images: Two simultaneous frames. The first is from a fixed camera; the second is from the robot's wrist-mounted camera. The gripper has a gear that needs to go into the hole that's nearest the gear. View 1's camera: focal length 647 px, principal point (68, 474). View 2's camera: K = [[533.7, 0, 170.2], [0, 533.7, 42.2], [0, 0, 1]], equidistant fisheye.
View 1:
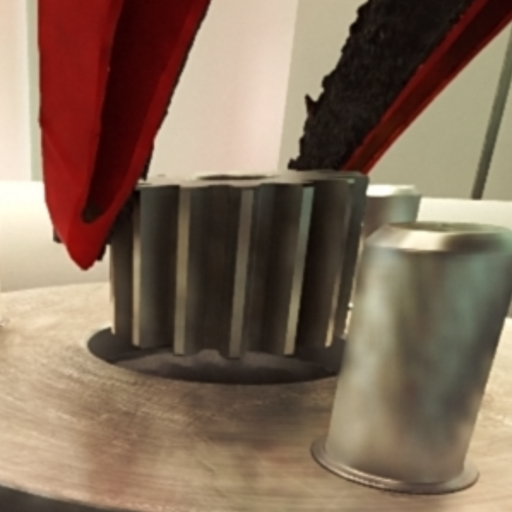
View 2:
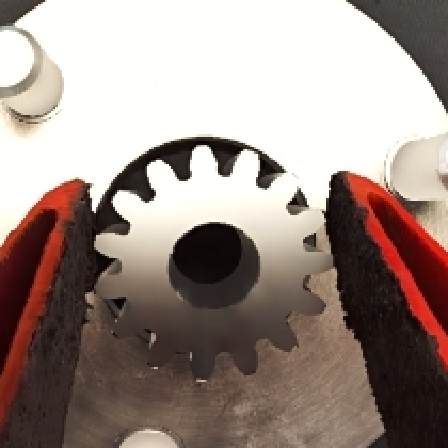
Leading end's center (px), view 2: (206, 249)
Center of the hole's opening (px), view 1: (219, 342)
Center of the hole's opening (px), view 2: (204, 247)
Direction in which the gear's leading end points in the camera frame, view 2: [0.02, 0.27, 0.96]
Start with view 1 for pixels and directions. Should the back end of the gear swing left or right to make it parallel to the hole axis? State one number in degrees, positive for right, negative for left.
+1
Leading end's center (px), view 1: (223, 325)
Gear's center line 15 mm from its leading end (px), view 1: (229, 241)
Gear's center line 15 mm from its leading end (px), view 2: (210, 259)
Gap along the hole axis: 3.2 mm
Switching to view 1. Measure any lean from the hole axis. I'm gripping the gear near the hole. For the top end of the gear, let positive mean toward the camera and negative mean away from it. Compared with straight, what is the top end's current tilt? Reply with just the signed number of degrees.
2
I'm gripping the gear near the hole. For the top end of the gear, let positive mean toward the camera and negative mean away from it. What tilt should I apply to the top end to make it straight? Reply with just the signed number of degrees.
-2
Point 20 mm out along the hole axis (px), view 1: (230, 230)
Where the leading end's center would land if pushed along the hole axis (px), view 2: (205, 248)
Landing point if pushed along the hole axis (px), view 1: (221, 342)
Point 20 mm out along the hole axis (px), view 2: (213, 258)
